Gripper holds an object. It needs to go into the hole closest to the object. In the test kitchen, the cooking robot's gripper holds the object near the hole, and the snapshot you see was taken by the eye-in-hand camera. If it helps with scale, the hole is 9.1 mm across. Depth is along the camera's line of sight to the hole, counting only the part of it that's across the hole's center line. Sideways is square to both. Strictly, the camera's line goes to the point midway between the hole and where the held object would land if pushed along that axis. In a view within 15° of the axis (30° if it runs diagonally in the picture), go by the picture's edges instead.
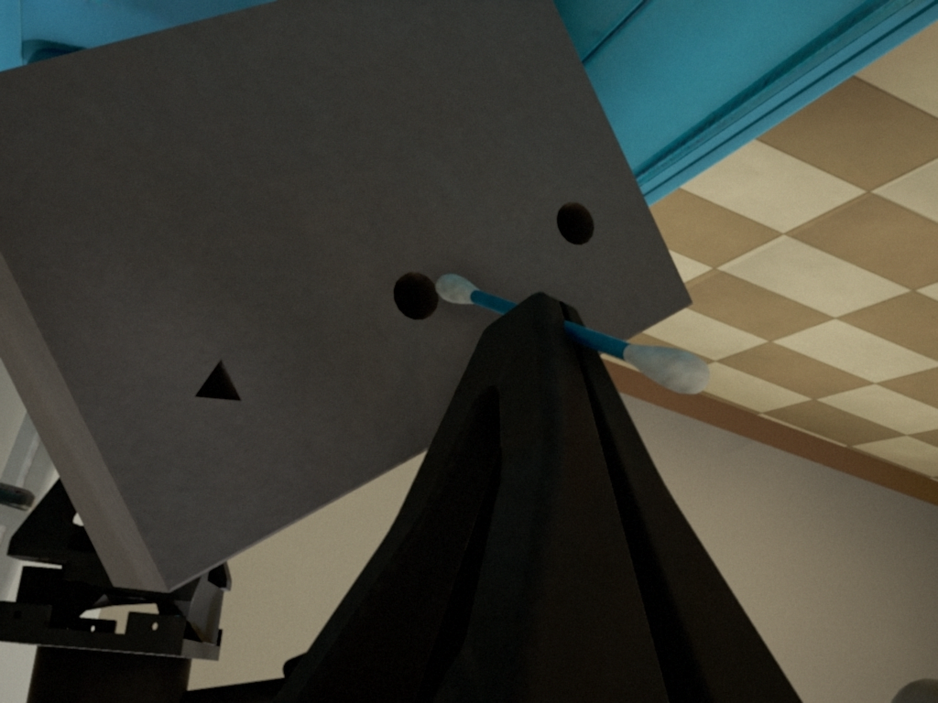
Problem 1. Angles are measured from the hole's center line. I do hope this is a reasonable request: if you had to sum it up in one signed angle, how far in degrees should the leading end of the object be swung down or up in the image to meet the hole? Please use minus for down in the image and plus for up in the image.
-17°
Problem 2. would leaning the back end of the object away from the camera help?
yes
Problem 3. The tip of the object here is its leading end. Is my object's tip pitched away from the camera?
Yes.
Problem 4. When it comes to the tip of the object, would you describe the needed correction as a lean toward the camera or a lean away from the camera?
Toward
